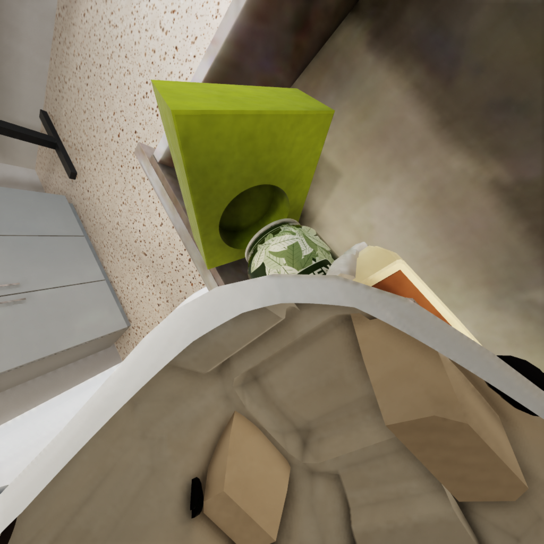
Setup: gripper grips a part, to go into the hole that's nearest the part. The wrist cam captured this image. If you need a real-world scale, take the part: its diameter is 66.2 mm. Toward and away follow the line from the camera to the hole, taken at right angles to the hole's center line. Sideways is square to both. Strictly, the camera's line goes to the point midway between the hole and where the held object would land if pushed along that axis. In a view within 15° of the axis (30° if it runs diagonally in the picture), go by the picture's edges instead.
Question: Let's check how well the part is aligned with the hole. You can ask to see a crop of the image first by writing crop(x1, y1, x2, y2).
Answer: crop(200, 150, 330, 280)
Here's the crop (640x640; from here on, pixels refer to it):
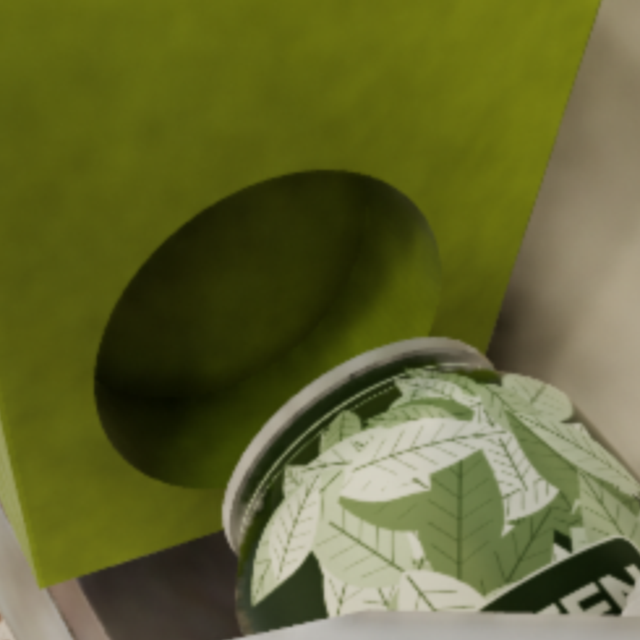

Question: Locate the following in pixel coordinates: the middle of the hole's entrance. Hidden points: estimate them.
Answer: (279, 351)

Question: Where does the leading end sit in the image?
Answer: (362, 462)

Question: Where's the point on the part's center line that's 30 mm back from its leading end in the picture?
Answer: (454, 591)

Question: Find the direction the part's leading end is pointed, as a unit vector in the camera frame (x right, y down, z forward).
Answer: [-0.49, -0.76, 0.42]

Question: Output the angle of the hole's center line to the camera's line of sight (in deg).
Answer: 49°

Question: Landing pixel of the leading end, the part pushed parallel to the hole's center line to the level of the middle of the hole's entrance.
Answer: (291, 361)

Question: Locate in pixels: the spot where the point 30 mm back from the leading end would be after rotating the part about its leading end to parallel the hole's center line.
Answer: (453, 590)

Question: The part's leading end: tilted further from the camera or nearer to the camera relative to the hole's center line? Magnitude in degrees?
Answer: nearer, 1°

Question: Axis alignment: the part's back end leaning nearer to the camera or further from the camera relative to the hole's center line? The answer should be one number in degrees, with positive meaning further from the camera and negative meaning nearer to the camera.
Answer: +1

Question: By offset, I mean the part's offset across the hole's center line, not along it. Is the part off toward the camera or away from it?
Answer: away

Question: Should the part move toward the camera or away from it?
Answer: toward
